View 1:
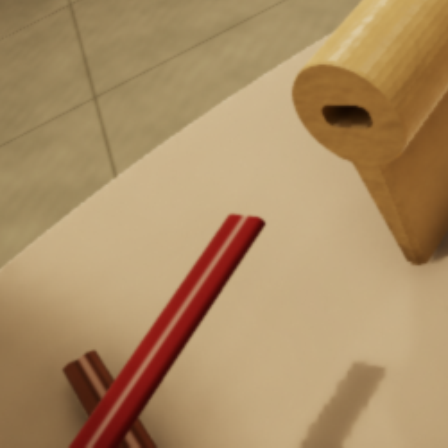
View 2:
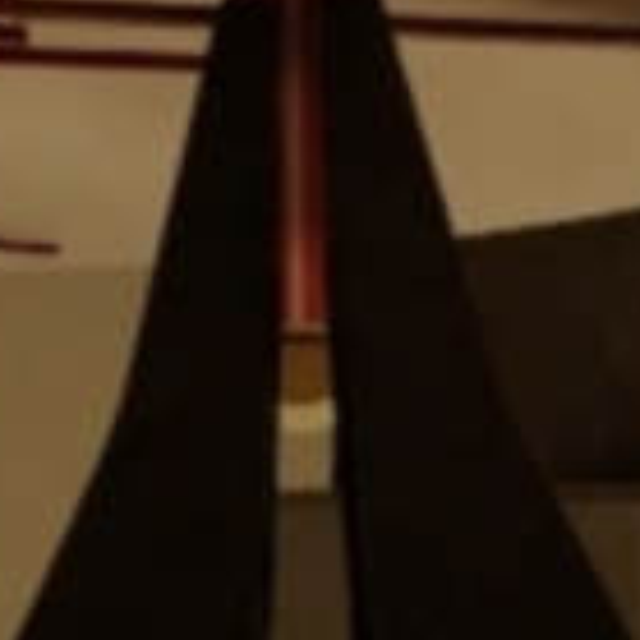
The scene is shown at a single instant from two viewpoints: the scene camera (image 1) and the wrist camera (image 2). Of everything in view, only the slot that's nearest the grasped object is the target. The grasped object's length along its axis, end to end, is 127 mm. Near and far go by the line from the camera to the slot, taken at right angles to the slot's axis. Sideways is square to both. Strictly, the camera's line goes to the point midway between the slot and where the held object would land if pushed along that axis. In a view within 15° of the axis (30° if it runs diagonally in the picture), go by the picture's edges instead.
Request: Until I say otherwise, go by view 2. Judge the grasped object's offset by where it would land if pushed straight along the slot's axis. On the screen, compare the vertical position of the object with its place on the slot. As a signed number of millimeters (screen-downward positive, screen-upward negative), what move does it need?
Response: -1.9 mm

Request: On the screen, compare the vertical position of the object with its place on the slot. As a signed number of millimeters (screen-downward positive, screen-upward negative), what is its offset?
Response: +1.9 mm

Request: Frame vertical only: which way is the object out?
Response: Toward the bottom

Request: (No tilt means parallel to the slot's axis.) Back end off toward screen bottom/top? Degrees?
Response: Toward screen top, 6°

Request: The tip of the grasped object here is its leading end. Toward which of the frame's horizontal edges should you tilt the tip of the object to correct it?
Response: Toward the top edge

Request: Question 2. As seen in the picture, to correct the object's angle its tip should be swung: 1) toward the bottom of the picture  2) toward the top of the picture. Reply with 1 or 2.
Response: 2
